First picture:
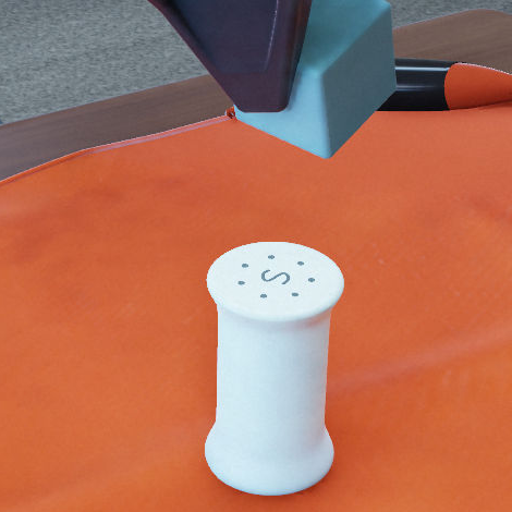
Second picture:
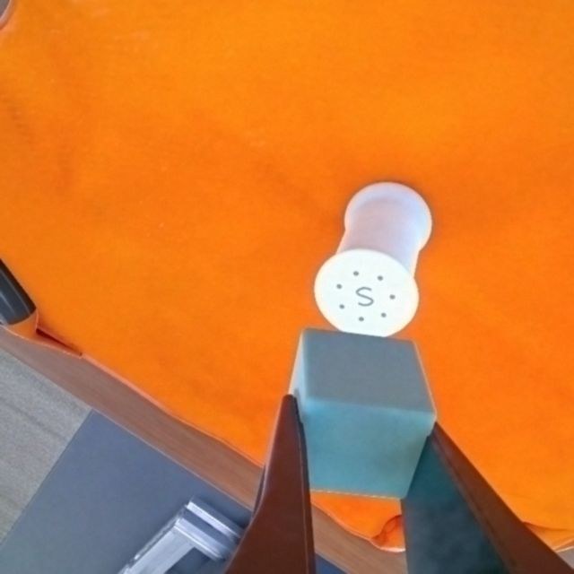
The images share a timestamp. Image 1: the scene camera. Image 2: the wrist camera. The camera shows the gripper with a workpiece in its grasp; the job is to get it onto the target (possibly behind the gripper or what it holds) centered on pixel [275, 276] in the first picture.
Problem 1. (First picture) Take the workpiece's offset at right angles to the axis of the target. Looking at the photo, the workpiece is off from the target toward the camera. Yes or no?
Yes
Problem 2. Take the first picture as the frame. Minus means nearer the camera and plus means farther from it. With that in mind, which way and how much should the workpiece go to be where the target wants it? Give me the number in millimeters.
+6.8 mm
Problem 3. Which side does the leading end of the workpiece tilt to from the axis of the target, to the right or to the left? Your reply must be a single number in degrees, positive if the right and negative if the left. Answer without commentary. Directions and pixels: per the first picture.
7
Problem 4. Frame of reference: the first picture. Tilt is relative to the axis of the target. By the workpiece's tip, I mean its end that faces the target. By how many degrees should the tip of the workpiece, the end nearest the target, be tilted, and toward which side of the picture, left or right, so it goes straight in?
7° to the left
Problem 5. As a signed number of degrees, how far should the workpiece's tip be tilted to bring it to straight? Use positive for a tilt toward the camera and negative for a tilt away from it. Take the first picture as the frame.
+14°
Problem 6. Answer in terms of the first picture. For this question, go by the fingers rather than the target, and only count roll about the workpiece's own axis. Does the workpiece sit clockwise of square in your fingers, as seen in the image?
Yes
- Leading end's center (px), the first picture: (316, 105)
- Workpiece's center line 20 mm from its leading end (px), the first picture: (307, 28)
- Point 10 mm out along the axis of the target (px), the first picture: (276, 237)
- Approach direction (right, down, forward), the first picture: [-0.01, 0.82, 0.58]
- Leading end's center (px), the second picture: (348, 374)
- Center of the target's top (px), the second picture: (364, 296)
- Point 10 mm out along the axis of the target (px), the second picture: (358, 316)
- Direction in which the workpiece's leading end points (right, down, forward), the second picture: [-0.02, -0.53, 0.85]
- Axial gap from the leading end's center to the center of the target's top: 45.8 mm
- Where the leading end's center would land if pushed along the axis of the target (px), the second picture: (378, 269)
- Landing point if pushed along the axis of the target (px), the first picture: (307, 296)
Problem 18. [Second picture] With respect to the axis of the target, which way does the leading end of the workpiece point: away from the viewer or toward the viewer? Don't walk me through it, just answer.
Away
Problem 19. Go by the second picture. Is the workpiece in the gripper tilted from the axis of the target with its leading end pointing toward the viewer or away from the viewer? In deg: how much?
Away, 3°
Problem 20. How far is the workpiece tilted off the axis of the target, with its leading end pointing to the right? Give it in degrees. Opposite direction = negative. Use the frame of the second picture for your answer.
-15
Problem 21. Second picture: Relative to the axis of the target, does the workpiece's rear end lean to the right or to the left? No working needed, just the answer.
Right
